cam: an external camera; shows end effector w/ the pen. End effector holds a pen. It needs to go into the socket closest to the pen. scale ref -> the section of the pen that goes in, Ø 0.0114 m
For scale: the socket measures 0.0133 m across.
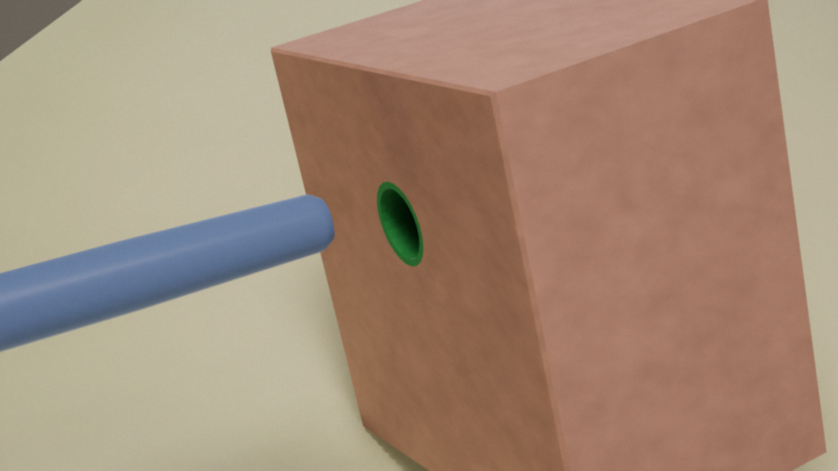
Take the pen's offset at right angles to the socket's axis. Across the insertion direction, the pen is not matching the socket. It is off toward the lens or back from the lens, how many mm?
Toward the lens, 8 mm.
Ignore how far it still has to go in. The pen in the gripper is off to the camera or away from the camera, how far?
To the camera, 8 mm.
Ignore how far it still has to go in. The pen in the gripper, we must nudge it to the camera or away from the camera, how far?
Away from the camera, 8 mm.
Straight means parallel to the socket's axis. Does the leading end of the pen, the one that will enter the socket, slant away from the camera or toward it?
toward
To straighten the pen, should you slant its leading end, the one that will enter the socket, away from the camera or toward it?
away
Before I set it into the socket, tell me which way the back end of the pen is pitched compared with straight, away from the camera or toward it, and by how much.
Away from the camera by 3°
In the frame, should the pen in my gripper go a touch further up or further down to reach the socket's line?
down
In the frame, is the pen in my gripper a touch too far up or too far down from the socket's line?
up
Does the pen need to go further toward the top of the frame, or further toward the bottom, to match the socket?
Further toward the bottom
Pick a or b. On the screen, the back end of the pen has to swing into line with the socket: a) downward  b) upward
a
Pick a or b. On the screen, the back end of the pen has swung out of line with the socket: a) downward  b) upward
b
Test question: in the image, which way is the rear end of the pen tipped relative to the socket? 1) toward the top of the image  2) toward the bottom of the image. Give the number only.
1
